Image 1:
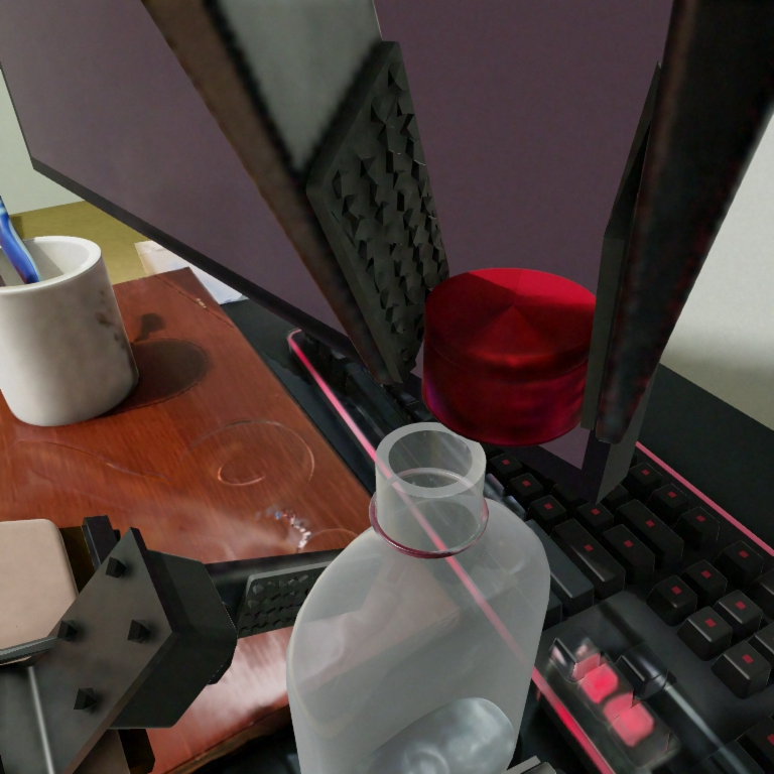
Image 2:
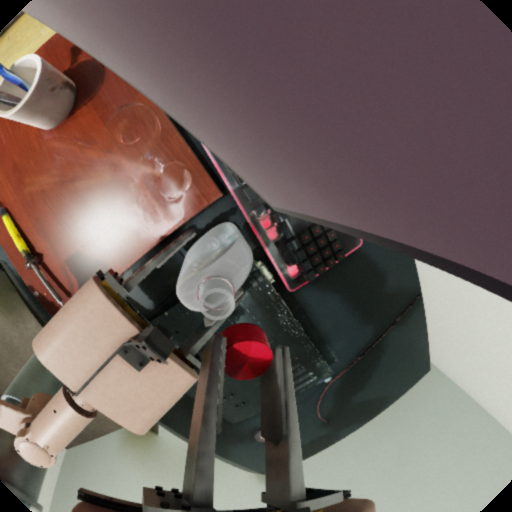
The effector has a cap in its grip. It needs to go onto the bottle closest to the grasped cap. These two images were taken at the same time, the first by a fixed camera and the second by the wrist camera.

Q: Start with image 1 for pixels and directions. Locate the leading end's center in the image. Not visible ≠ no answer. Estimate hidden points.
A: [504, 391]

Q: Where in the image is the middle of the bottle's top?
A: [430, 457]

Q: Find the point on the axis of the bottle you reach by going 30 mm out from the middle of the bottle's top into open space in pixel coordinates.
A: [433, 345]

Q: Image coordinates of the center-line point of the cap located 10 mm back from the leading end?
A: [508, 345]

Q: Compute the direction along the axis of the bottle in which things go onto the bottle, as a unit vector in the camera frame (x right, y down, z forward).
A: [0.02, 0.80, 0.59]

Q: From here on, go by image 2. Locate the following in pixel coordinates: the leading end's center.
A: [242, 343]

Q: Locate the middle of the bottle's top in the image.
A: [217, 304]

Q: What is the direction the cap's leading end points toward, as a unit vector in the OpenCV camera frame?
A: [-0.20, -0.28, 0.94]

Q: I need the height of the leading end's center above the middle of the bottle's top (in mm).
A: 28.9

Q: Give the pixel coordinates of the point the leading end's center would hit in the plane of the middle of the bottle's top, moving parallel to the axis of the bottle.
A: [236, 319]

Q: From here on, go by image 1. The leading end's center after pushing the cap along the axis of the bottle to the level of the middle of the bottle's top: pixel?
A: [491, 501]

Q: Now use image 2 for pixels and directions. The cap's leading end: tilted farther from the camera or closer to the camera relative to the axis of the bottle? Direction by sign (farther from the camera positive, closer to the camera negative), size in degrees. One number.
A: 0

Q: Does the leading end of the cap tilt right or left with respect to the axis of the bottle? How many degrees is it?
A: 1° right

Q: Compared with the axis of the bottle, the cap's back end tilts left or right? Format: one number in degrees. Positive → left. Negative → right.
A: 1

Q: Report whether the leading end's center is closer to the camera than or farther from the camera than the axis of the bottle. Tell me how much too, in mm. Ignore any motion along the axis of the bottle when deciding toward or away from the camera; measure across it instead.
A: 14.4 mm farther

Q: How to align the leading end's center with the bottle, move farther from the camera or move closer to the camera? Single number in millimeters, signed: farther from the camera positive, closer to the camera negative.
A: -14.4

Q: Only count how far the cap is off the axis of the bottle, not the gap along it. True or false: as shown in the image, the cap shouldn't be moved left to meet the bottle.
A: False

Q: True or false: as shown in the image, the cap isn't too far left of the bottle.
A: True
